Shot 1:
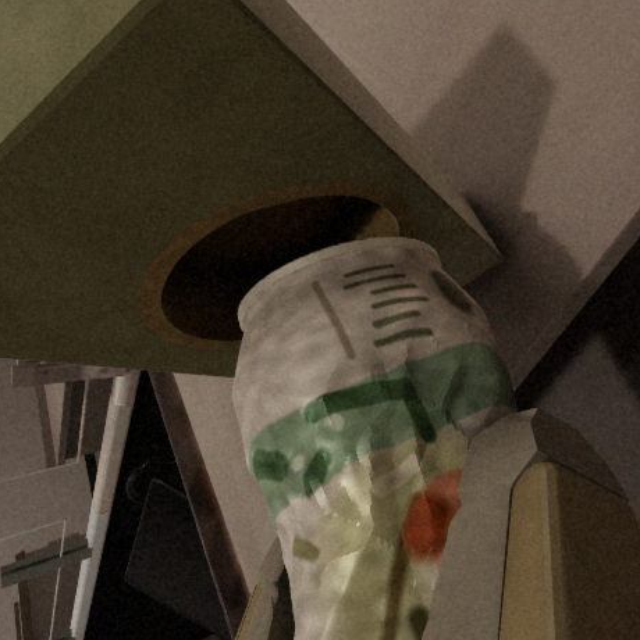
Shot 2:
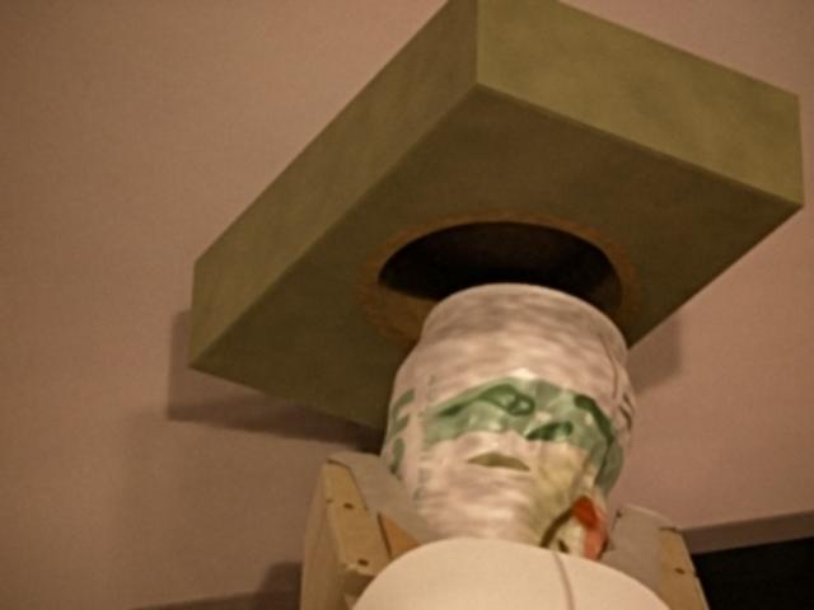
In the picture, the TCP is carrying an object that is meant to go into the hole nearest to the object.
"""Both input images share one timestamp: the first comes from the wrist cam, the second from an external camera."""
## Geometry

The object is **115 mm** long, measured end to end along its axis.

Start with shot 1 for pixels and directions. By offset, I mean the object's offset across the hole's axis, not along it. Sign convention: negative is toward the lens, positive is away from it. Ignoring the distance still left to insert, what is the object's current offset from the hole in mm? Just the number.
-0.7

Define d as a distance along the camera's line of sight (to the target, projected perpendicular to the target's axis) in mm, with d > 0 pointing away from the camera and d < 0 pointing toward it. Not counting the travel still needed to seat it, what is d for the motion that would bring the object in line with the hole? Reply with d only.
0.7

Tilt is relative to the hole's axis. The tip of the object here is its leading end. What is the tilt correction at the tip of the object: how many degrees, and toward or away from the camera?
4° away from the camera

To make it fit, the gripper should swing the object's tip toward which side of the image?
Left

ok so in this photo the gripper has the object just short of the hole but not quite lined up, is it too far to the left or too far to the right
too far to the right
